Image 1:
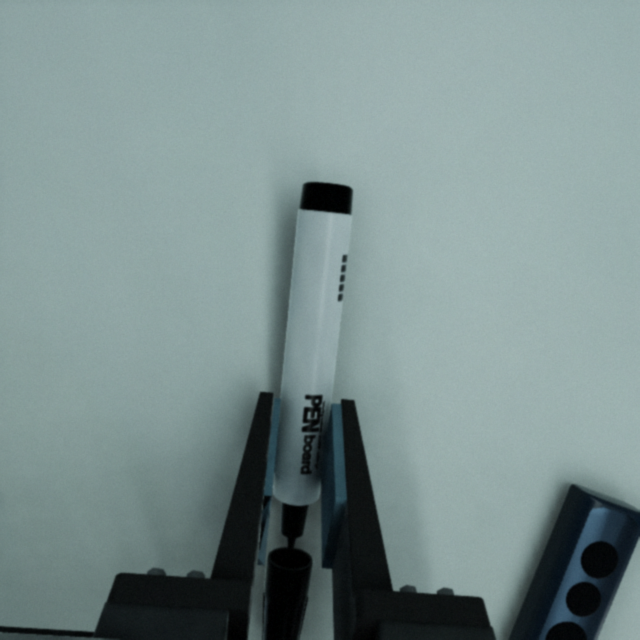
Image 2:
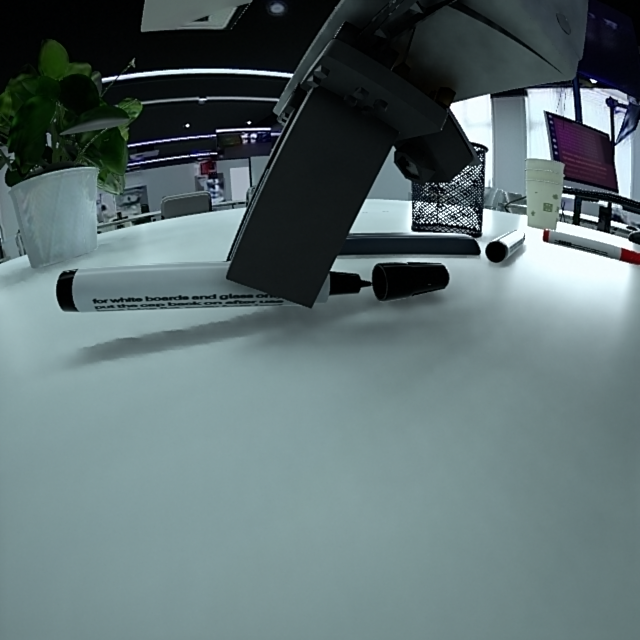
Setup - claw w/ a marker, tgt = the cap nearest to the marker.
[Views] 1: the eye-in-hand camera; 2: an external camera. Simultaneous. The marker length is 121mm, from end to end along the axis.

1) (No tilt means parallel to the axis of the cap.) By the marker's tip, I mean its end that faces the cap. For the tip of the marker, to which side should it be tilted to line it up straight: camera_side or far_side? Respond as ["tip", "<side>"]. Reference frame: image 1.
["tip", "camera_side"]

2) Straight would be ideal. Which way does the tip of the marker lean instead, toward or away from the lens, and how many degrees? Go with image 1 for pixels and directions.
Away from the lens, 7°

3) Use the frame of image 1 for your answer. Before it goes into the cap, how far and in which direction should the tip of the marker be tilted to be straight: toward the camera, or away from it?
7° toward the camera
